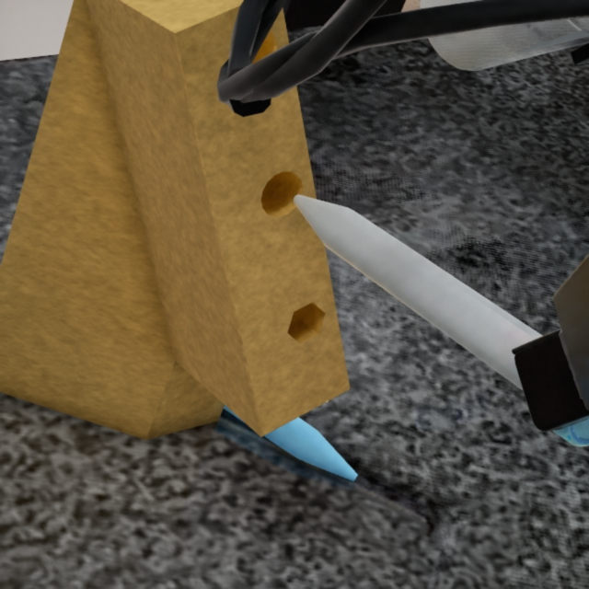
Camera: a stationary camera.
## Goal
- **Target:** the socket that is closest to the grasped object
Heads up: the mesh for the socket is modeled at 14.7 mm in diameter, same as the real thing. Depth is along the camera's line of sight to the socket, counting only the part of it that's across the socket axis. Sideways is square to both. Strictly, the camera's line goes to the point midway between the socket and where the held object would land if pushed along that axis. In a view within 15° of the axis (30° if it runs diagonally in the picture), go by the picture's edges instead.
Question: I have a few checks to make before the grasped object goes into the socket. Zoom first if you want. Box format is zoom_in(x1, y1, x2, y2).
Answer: zoom_in(190, 100, 380, 290)
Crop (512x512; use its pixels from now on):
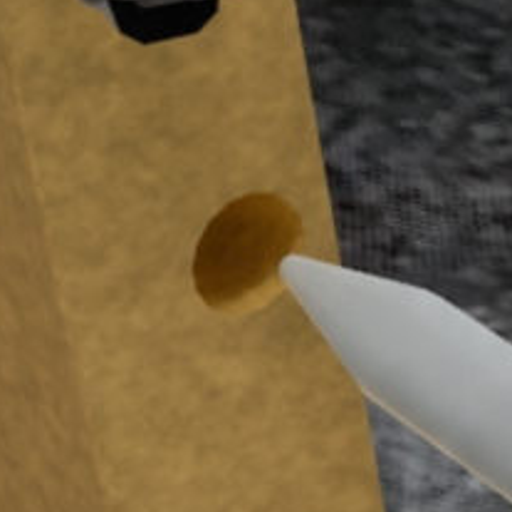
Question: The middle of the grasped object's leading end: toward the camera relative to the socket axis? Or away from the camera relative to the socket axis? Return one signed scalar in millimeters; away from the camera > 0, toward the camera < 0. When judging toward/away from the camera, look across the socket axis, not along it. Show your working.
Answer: Leading end at (289, 266), socket at (248, 254)
Gap along the axis ≈ 9.0 mm
Pushed straight in, it lands at (246, 237)
Its miss has a component of 11.4 px toward the camera
Scale that way ≈ 6.81 px/mm
Offset = 11.4 / 6.81 = 1.7 mm
Final answer: -1.7
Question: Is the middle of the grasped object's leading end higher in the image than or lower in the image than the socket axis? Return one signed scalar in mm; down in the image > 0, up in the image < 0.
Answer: -1.4
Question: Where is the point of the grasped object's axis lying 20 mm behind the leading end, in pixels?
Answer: (391, 338)
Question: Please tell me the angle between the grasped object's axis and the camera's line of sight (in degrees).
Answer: 42 deg
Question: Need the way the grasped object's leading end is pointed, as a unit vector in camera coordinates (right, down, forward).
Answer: [-0.55, -0.42, 0.72]
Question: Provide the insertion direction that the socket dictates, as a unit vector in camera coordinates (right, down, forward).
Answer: [-0.54, -0.41, 0.74]
